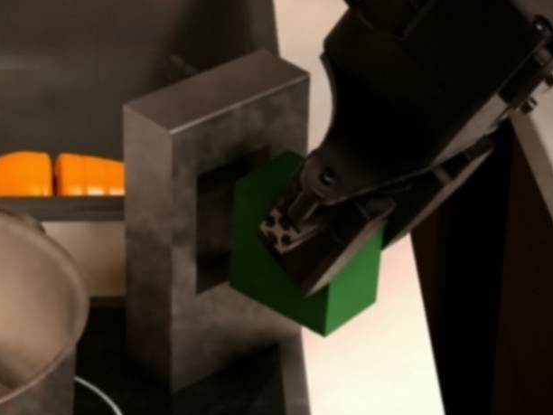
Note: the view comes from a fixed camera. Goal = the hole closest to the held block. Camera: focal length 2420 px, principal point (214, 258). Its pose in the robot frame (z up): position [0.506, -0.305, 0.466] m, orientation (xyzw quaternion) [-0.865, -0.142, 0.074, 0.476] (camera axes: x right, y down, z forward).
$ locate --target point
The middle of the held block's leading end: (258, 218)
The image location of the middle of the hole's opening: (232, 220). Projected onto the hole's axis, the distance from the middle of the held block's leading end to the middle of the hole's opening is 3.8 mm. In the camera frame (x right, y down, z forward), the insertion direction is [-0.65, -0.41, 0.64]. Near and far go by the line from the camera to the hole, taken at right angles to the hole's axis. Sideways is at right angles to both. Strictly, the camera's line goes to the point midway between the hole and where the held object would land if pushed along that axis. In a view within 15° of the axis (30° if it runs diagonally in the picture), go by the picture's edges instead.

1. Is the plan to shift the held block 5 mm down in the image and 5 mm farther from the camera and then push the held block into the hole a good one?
No. That move goes the wrong way. Tilt the held block's tail end 4° down in the image and 9° closer to the camera, pivoting on its leading end. Move the held block 5 mm down in the image and 5 mm closer to the camera. Then push it straight in.
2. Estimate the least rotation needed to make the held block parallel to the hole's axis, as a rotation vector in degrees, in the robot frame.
[-2, -3, -9]
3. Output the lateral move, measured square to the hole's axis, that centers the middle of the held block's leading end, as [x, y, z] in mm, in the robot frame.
[-3.6, -6.0, 0.2]
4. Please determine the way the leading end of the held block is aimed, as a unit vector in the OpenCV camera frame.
[-0.76, -0.40, 0.51]
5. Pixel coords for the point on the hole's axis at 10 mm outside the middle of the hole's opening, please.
(254, 233)
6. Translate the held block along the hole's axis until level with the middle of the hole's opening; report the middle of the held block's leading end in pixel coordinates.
(250, 213)
